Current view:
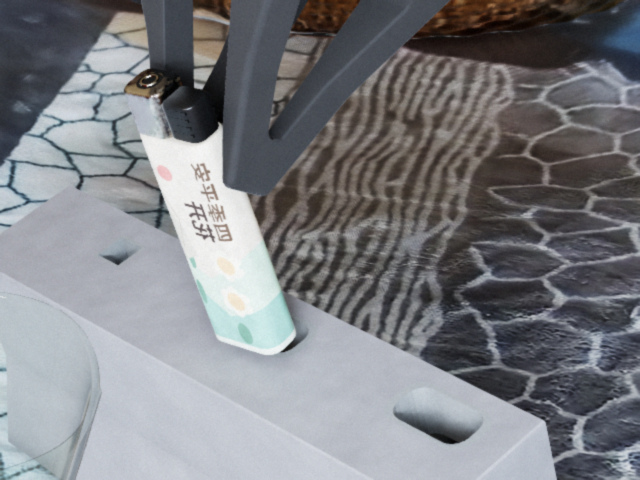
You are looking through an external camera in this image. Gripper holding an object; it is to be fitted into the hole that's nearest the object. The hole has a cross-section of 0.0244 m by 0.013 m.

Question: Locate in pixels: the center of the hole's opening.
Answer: (267, 327)

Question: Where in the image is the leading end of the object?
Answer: (256, 336)

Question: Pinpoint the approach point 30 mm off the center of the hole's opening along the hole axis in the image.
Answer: (242, 239)

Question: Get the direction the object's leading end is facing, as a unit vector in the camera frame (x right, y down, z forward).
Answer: [0.26, 0.78, 0.56]

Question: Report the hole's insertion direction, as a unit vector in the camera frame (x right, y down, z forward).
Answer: [0.21, 0.78, 0.59]

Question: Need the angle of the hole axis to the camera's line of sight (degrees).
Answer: 52

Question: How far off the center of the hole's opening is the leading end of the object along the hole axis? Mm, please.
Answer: 1.8 mm

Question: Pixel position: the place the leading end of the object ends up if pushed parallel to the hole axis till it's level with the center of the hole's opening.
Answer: (258, 341)

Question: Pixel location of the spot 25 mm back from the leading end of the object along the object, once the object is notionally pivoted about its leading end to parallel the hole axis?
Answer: (235, 262)

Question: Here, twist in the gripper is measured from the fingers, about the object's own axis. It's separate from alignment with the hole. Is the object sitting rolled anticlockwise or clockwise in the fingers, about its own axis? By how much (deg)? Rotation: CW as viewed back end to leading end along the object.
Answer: 7° anticlockwise

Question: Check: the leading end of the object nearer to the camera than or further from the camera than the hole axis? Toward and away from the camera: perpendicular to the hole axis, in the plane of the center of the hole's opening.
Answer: Nearer

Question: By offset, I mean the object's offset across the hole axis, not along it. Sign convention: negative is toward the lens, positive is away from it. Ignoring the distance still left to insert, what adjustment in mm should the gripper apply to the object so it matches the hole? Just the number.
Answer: 4.4

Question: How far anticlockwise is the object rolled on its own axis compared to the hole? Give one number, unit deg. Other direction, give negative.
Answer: +7

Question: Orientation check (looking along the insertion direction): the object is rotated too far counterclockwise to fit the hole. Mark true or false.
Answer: True

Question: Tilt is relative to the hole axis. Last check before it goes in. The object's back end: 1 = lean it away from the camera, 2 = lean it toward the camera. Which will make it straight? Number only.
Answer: 2

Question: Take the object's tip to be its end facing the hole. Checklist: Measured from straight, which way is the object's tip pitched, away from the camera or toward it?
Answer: The tip is pitched 2° toward the camera.

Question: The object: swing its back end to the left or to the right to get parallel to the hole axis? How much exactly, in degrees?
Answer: 3° right
